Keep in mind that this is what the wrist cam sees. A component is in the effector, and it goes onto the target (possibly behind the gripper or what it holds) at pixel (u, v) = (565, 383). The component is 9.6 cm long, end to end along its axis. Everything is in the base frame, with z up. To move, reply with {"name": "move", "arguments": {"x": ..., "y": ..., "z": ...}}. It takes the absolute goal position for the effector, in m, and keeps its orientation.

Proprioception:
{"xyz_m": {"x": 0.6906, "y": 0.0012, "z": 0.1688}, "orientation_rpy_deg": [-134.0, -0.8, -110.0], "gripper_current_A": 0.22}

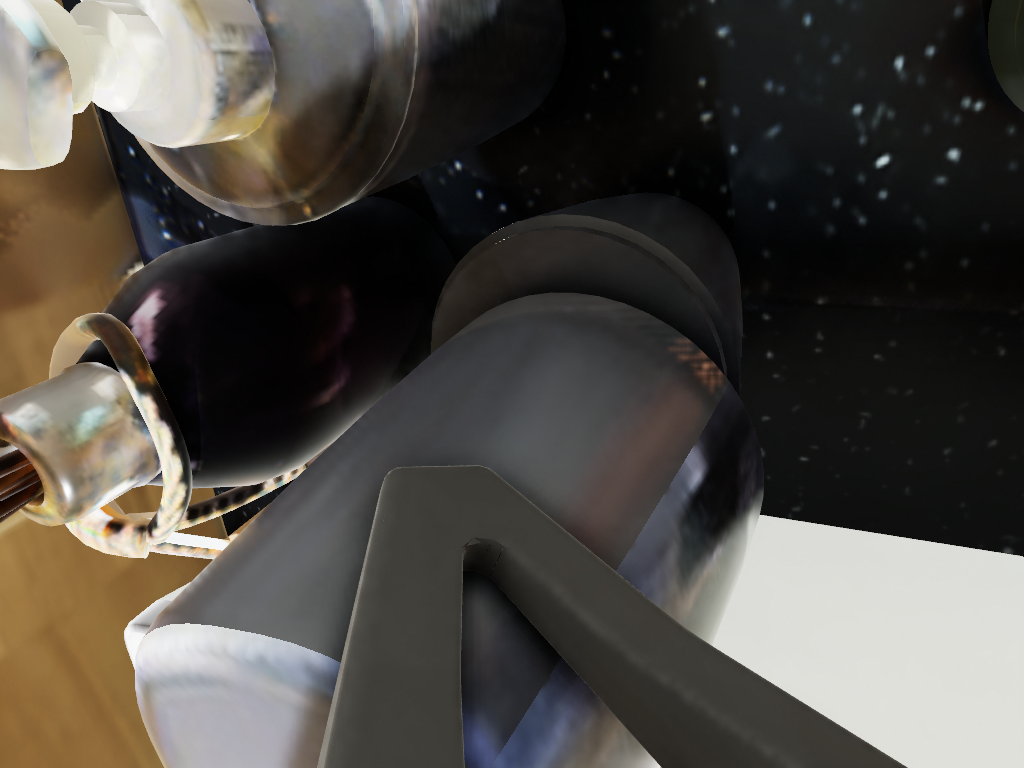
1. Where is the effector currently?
{"x": 0.6906, "y": 0.0012, "z": 0.1688}

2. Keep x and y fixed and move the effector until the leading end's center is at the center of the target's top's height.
{"name": "move", "arguments": {"x": 0.6906, "y": 0.0012, "z": 0.1587}}
